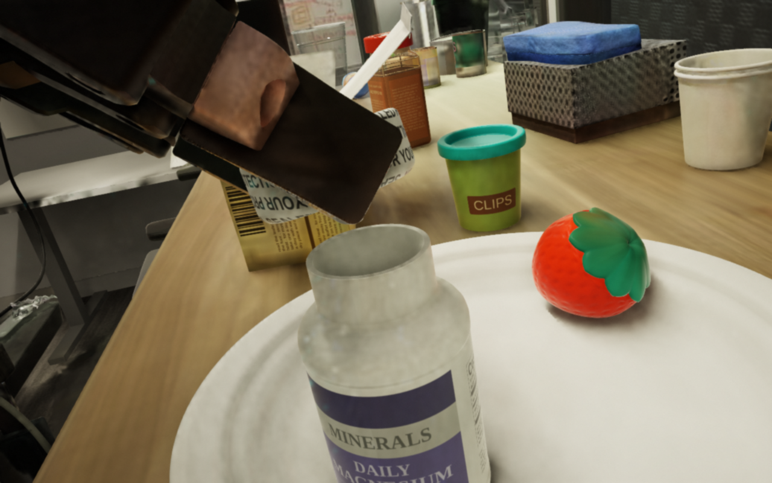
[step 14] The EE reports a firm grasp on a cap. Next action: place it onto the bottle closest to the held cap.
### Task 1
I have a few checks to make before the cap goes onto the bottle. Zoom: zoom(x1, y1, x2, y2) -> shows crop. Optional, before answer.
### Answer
zoom(240, 110, 510, 380)
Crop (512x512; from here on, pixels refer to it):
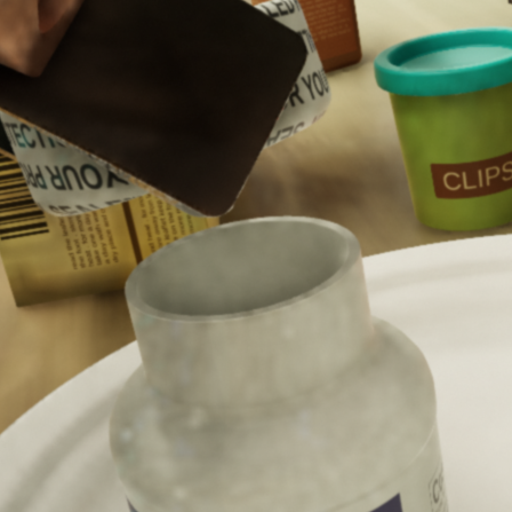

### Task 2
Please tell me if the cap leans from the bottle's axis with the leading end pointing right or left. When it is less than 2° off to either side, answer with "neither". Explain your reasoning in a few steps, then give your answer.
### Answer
Leading end at (190, 163)
10 mm back along its center line: (161, 88)
If it were straight, that would be at (174, 87)
The difference has a component of 12.5 px left
At about 8.05 px/mm, that's 12.5 / 8.05 = 1.6 mm
Its back end leans asin(1.6 / 10) = 9° that way, so its leading end points right
So: Right

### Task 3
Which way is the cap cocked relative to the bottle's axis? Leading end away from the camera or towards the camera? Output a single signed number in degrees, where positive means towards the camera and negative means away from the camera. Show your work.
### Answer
If it were straight, the cap would be seen about 72° from end-on
It's seen about 85° from end-on
Its back end leans 85 - 72 = 13° away from the camera, so its leading end points towards the camera
So: 13

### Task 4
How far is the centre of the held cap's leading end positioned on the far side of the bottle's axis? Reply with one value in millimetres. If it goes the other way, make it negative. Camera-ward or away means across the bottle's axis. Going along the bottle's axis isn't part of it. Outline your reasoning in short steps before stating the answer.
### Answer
Leading end at (190, 163), bottle at (241, 263)
Gap along the axis ≈ 15.5 mm
Pushed straight on, it lands at (214, 273)
Its miss has a component of 3.7 px towards the camera
Scale that way ≈ 3.0 px/mm
Offset = 3.7 / 3.0 = 1.2 mm
So: -1.2

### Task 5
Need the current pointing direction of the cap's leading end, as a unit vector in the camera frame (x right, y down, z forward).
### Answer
[0.34, 0.92, 0.19]

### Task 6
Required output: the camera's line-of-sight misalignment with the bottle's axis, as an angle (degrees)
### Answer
67
